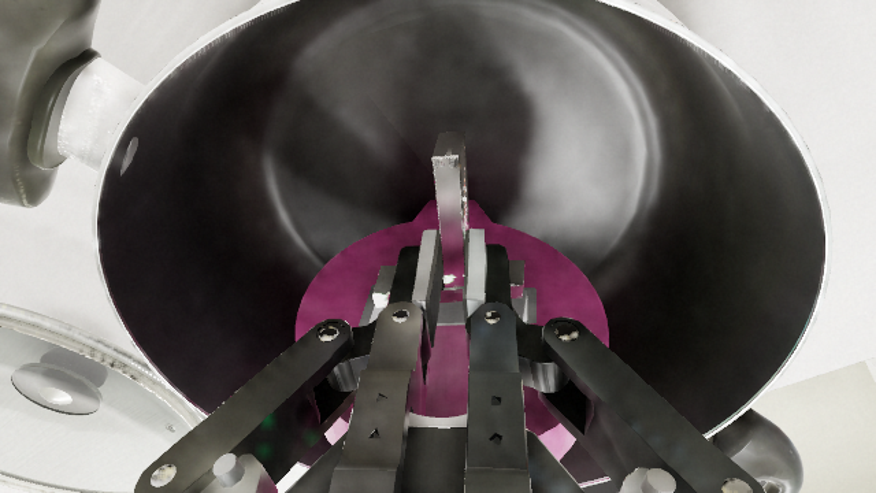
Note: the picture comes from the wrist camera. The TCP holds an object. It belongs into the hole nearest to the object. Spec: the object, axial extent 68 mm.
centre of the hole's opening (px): [451, 306]
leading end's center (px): [451, 290]
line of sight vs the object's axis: 39.4°
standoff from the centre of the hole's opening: 8.8 mm
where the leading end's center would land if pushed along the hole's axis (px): [450, 306]
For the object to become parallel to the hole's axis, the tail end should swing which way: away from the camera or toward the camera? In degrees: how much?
away, 6.4°
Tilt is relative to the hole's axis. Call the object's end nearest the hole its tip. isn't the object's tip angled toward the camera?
no
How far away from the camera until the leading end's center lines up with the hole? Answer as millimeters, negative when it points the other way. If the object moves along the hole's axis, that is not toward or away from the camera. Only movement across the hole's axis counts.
-0.1
